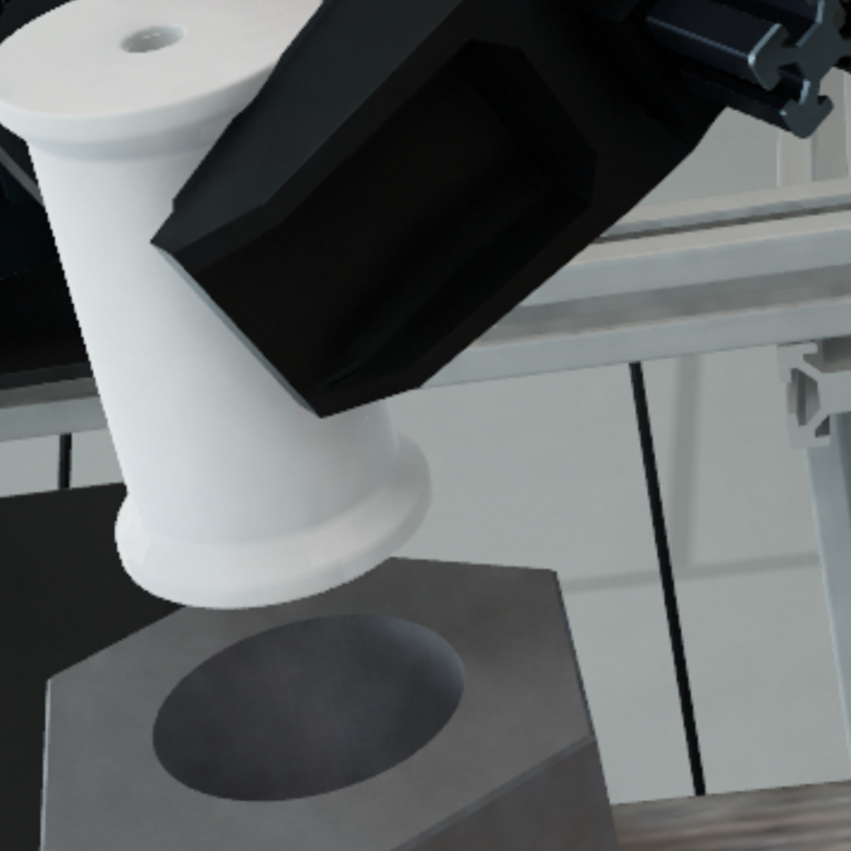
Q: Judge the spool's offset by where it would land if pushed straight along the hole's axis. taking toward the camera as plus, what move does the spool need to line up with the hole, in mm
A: +2 mm
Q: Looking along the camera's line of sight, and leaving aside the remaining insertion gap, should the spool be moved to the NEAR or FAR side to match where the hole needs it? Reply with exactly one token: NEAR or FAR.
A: NEAR
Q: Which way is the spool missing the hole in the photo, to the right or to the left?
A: It's missing it to the right.
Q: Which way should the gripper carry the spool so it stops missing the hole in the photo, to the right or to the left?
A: It should carry it to the left.
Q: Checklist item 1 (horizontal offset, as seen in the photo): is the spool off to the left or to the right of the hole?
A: Right
